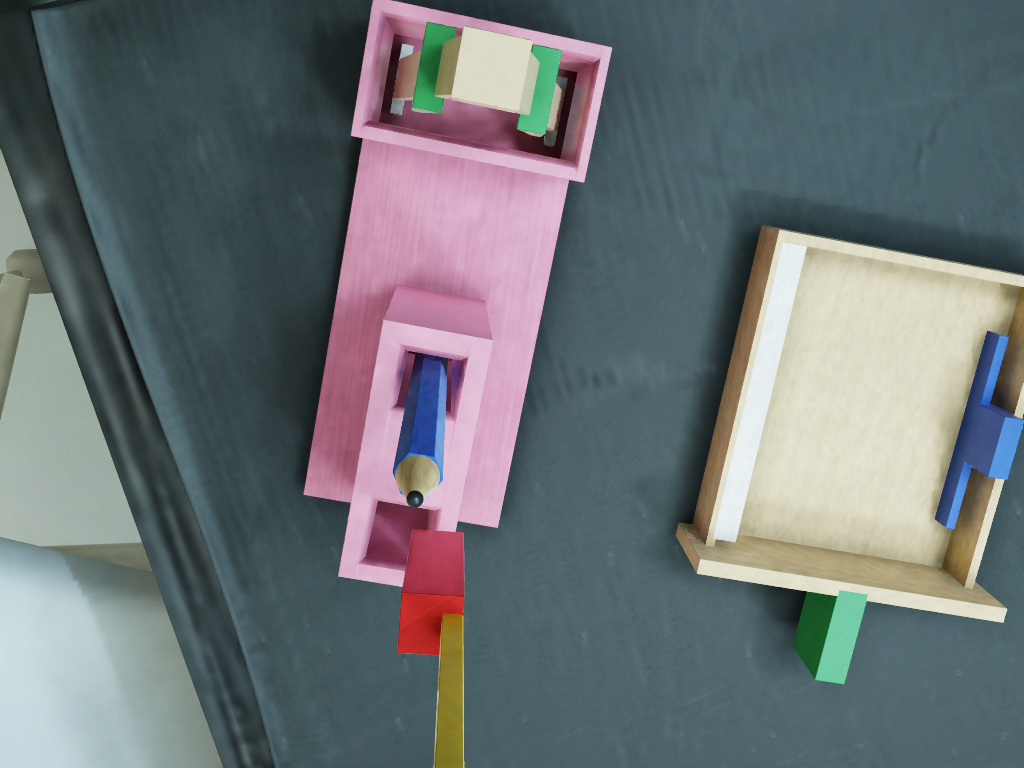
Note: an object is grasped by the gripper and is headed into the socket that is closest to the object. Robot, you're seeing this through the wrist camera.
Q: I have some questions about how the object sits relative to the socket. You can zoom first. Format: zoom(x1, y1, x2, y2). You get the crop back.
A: zoom(350, 410, 600, 660)
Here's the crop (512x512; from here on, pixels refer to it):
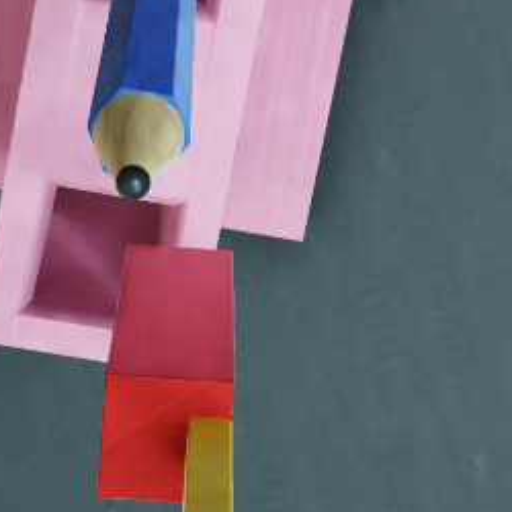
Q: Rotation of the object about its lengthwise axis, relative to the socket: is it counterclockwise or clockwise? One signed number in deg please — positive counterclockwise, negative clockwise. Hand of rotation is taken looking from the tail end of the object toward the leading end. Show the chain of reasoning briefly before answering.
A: Across its leading end, its midline runs from [124, 294] to [229, 301]
Matched to the socket, that would run from [124, 288] to [228, 306]
So it's rolled about 6° counterclockwise
Final answer: 6
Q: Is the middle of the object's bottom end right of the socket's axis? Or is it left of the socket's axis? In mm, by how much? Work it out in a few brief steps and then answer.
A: Leading end at [176, 297], socket at [102, 257]
Gap along the axis ≈ 26.9 mm
Pushed straight in, it lands at [179, 233]
Its miss has a component of 74.7 px right
Scale that way ≈ 6.51 px/mm
Offset = 74.7 / 6.51 = 11.5 mm
Final answer: Right, 11.5 mm
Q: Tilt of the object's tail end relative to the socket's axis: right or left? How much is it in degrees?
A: Left, 1°
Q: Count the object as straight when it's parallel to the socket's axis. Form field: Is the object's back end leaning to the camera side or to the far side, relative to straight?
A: The back end leans 5° to the camera side.
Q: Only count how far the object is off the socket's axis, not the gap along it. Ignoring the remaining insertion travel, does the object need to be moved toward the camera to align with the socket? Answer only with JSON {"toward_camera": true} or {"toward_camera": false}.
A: {"toward_camera": false}
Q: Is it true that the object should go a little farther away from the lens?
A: Yes
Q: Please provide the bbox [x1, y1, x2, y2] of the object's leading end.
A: [120, 242, 233, 352]
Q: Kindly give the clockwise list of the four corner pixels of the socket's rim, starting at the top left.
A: [44, 178], [185, 202], [160, 334], [20, 311]
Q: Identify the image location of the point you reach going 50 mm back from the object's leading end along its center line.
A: [167, 412]
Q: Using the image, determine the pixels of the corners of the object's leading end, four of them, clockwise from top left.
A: [127, 242], [233, 250], [225, 352], [120, 345]
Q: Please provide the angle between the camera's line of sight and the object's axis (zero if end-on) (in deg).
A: 16°
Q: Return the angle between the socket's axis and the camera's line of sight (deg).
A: 20°
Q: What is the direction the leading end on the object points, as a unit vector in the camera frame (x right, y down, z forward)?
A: [-0.05, -0.12, 0.99]
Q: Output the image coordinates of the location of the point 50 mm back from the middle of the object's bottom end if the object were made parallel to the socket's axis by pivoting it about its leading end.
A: [169, 449]
